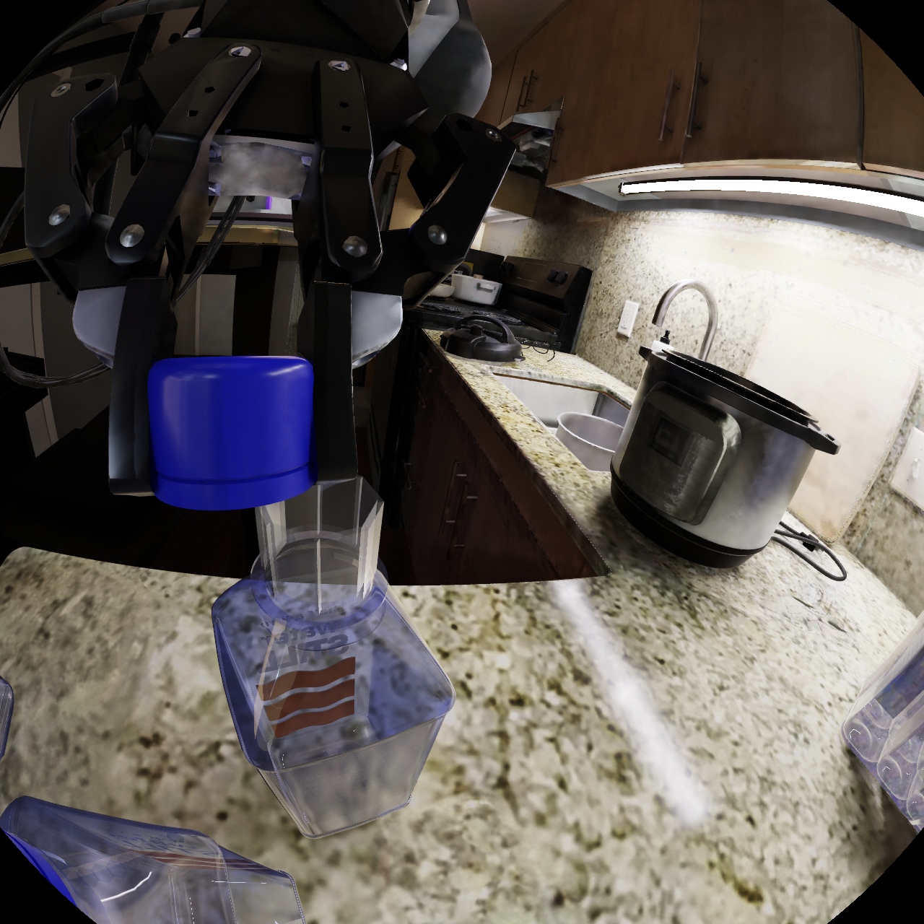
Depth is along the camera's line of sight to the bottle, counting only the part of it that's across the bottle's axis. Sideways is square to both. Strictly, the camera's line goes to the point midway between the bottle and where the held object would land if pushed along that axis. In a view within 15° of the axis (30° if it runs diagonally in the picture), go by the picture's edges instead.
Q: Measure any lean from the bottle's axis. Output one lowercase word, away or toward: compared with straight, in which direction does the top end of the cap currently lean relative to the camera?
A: away

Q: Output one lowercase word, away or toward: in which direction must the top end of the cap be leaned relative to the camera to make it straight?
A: toward

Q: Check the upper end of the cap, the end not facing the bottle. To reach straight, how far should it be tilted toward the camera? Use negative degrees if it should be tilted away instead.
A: 16°

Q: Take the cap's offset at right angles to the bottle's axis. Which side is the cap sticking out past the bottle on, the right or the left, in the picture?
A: left

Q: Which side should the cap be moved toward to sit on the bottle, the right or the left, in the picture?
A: right
